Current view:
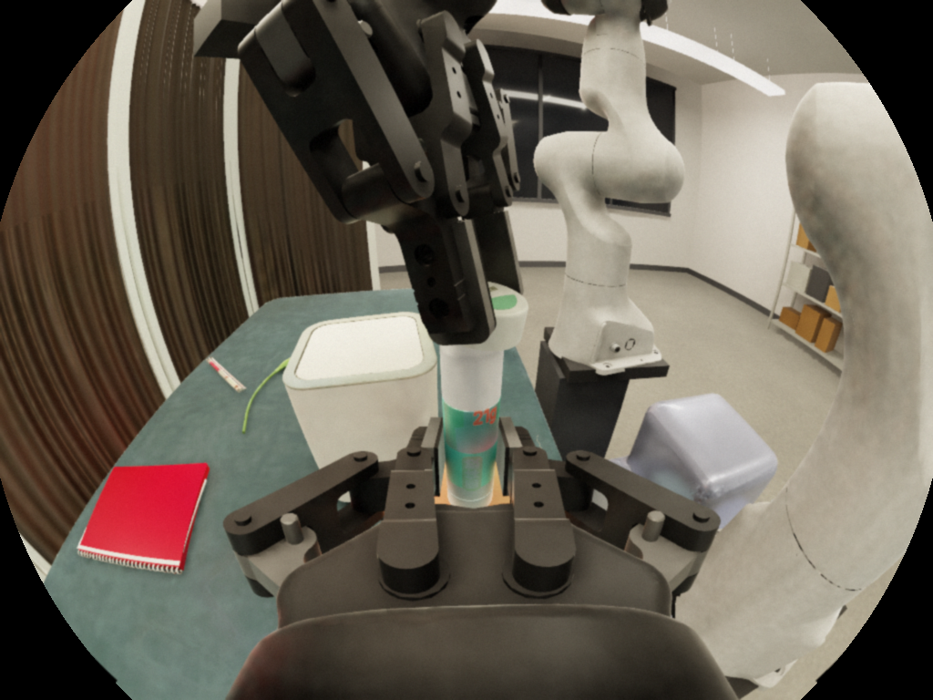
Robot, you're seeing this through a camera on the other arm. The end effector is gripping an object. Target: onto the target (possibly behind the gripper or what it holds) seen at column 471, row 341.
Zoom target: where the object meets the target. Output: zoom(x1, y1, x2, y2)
zoom(410, 290, 550, 430)
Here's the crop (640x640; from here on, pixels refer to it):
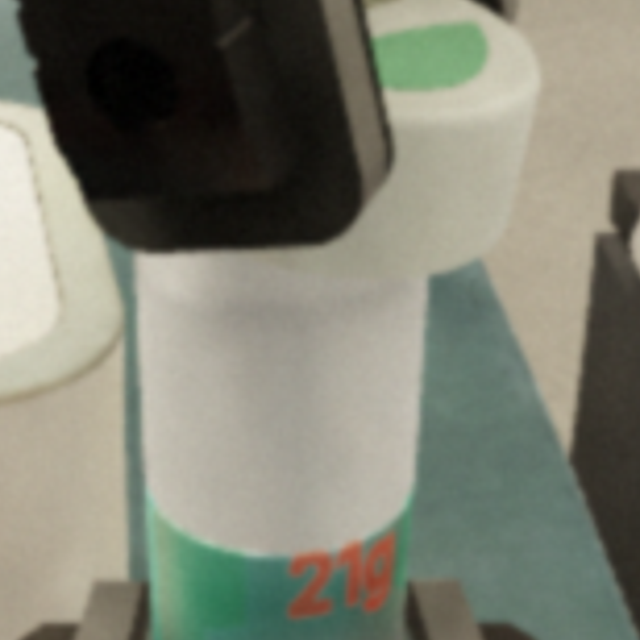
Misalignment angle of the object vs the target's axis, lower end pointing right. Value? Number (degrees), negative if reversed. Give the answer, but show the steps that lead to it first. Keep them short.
Lower end at (321, 176)
10 mm back along its center line: (342, 68)
If it were straight, that would be at (323, 64)
The difference has a component of 19.5 px right
At about 12.44 px/mm, that's 19.5 / 12.44 = 1.6 mm
Its upper end leans asin(1.6 / 10) = 9° that way, so its lower end points left
Answer: -9
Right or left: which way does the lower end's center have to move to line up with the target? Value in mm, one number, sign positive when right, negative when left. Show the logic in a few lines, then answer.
Lower end at (321, 176), target at (281, 236)
Gap along the axis ≈ 4.2 mm
Pushed straight on, it lands at (321, 222)
Its miss has a component of 39.2 px right
Scale that way ≈ 11.94 px/mm
Offset = 39.2 / 11.94 = 3.3 mm
Answer: -3.3
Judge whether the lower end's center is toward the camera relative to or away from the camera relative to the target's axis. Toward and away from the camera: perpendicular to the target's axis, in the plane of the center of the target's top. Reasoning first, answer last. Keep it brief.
Lower end at (321, 176), target at (281, 236)
Gap along the axis ≈ 4.2 mm
Pushed straight on, it lands at (321, 222)
Its miss has a component of 14.4 px away from the camera
Scale that way ≈ 5.39 px/mm
Offset = 14.4 / 5.39 = 2.7 mm
Answer: away
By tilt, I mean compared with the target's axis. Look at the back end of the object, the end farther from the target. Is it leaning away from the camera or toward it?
Toward it
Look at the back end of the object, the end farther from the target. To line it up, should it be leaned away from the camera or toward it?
Away
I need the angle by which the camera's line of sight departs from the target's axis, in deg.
63
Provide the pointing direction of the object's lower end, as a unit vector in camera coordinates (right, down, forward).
[-0.15, 0.83, 0.53]
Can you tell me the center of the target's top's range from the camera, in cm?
12.6 cm
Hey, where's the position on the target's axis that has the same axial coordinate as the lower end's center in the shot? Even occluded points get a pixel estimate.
(281, 190)
